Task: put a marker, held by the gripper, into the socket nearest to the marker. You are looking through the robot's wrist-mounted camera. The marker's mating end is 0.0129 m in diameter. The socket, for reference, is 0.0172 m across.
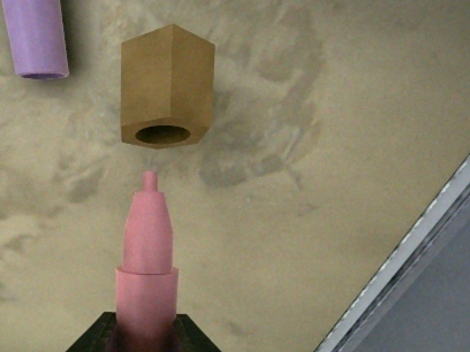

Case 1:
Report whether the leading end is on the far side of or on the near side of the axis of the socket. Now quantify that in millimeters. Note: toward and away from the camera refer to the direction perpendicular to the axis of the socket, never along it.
3 mm to the near side
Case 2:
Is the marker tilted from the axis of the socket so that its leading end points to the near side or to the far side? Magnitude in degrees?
3 deg to the near side
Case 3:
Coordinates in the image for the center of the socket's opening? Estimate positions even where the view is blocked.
(162, 135)
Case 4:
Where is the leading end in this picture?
(150, 169)
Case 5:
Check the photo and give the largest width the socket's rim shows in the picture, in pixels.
56
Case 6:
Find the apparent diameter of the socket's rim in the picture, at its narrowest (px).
19
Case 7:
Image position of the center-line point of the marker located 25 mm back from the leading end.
(147, 250)
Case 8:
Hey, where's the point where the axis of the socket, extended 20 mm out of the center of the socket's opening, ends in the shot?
(160, 200)
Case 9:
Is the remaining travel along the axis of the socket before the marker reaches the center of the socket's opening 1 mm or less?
No
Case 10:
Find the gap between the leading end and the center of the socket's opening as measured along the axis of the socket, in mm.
11
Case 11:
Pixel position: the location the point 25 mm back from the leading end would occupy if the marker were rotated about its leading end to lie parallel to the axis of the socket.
(148, 250)
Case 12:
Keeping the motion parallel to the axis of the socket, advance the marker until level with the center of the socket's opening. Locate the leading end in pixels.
(151, 132)
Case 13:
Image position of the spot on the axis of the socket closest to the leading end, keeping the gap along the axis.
(161, 171)
